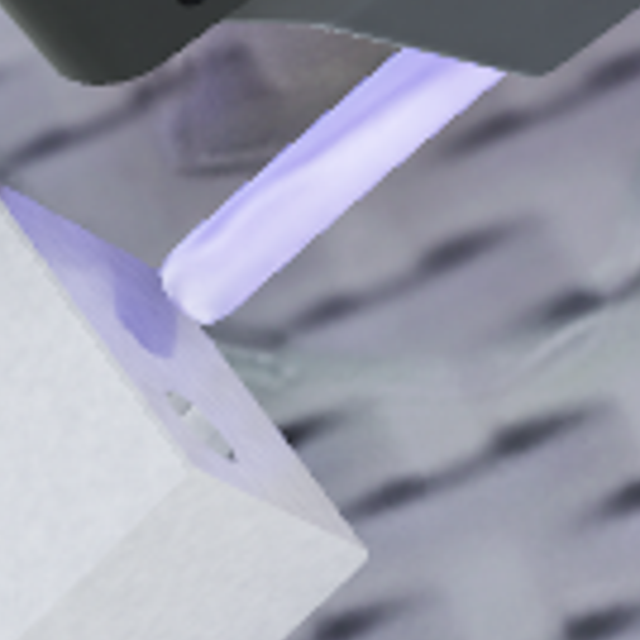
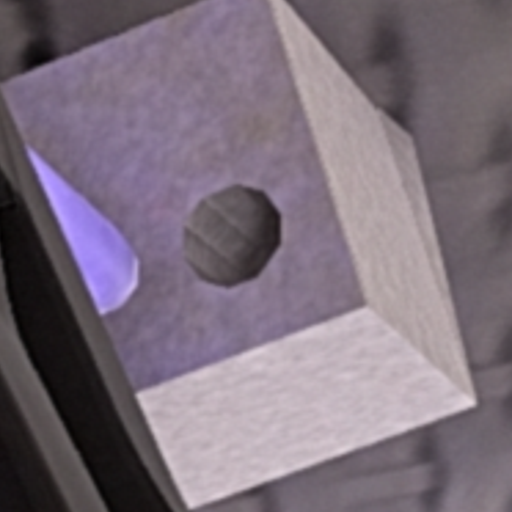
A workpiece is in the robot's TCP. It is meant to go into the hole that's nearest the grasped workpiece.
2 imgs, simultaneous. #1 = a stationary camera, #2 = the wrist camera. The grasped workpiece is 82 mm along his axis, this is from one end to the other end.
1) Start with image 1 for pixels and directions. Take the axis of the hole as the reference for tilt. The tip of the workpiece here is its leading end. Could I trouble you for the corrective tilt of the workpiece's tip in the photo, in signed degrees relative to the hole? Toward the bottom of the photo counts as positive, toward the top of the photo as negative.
+5°
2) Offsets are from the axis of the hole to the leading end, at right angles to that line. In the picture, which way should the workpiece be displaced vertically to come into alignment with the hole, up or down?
Down
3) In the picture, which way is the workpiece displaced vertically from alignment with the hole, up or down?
Up
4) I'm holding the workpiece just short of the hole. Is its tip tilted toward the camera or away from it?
Toward the camera.
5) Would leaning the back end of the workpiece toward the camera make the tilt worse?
No
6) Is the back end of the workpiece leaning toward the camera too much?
No
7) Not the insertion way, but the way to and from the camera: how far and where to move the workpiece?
4 mm closer to the camera
